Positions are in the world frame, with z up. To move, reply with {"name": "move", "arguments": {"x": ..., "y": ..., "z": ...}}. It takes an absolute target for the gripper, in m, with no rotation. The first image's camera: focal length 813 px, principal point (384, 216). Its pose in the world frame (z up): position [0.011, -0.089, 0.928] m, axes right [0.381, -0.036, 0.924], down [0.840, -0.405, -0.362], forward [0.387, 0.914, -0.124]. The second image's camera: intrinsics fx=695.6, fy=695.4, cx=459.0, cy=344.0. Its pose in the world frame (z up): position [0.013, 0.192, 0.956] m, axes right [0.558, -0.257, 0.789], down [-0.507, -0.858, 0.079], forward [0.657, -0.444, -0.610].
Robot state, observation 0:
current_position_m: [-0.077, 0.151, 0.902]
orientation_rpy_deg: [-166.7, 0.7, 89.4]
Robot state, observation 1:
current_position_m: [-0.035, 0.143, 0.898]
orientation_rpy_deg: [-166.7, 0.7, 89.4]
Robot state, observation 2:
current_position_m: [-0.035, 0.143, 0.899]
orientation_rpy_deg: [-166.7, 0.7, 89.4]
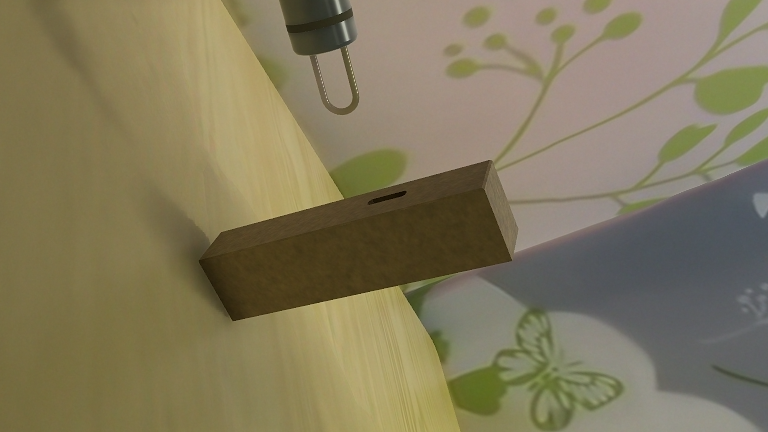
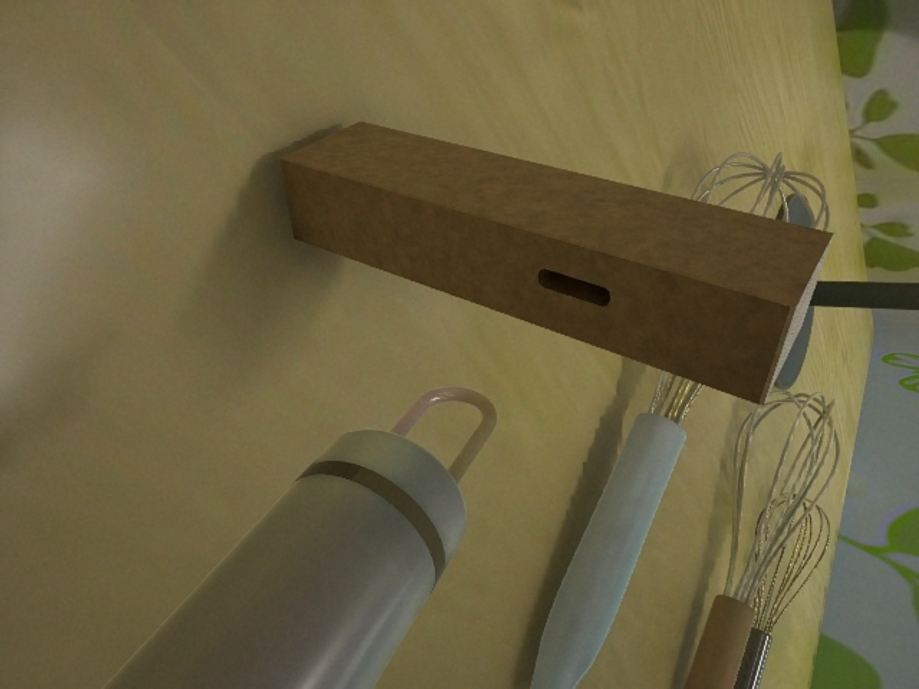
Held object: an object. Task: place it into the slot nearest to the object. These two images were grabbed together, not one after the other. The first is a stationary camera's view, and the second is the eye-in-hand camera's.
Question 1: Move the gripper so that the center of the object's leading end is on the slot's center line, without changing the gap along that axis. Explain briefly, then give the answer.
Now at [-0.035, 0.143, 0.899]
Move by [0.000, 0.001, 0.001]
x: -0.035 + 0.000 = -0.035
y: 0.143 + 0.001 = 0.144
z: 0.899 + 0.001 = 0.900
So: {"name": "move", "arguments": {"x": -0.035, "y": 0.144, "z": 0.900}}

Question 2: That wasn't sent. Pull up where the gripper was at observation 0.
[-0.077, 0.151, 0.902]
